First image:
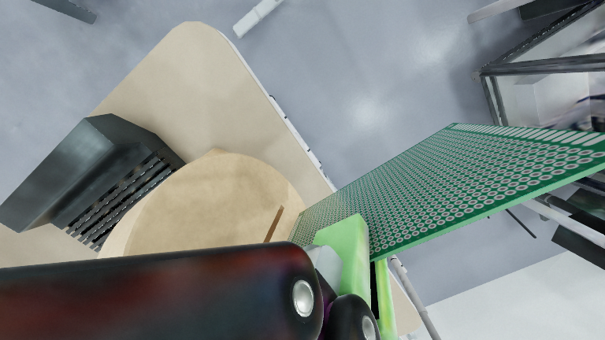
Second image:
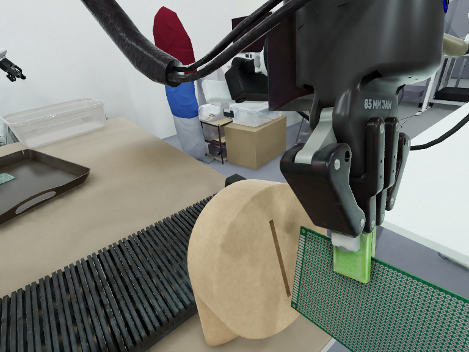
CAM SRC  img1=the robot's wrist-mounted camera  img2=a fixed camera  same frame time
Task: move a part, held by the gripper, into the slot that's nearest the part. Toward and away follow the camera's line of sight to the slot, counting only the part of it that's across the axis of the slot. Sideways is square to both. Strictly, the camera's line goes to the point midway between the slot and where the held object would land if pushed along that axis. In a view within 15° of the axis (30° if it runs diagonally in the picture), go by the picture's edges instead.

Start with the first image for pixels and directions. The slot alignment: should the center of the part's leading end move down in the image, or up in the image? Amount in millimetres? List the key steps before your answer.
Leading end at (285, 245), slot at (263, 249)
Gap along the axis ≈ 19.7 mm
Pushed straight in, it lands at (263, 251)
Its miss has a component of 2.4 px down in the image
Scale that way ≈ 1.6 px/mm
Offset = 2.4 / 1.6 = 1.5 mm
So: up, 1.5 mm

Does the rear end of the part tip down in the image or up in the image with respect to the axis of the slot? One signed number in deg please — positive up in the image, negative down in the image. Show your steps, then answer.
Leading end at (285, 245)
50 mm back along its center line: (356, 208)
If it were straight, that would be at (361, 226)
The difference has a component of 19.6 px up in the image
At about 2.07 px/mm, that's 19.6 / 2.07 = 9.5 mm
Its rear end leans asin(9.5 / 50) = 11° that way, so its leading end points down in the image
So: +11

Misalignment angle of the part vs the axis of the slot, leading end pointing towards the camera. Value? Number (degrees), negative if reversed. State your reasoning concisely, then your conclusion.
If it were straight, the part would be seen about 49° from end-on
It's seen about 55° from end-on
Its rear end leans 55 - 49 = 6° away from the camera, so its leading end points towards the camera
So: +6

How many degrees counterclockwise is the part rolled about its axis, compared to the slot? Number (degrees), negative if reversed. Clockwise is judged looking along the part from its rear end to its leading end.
-13
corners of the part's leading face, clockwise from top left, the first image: (299, 213), (300, 214), (258, 309), (255, 307)
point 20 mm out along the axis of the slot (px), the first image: (285, 243)
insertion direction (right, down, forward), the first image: [-0.79, 0.38, 0.48]
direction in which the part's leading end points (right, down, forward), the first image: [-0.78, 0.53, 0.33]
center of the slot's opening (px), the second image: (280, 260)
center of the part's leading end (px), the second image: (295, 268)
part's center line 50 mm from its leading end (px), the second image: (354, 302)
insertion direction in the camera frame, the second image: [-0.57, -0.07, 0.82]
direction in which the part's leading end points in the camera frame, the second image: [-0.66, -0.23, 0.71]
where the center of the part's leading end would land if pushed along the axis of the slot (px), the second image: (279, 260)
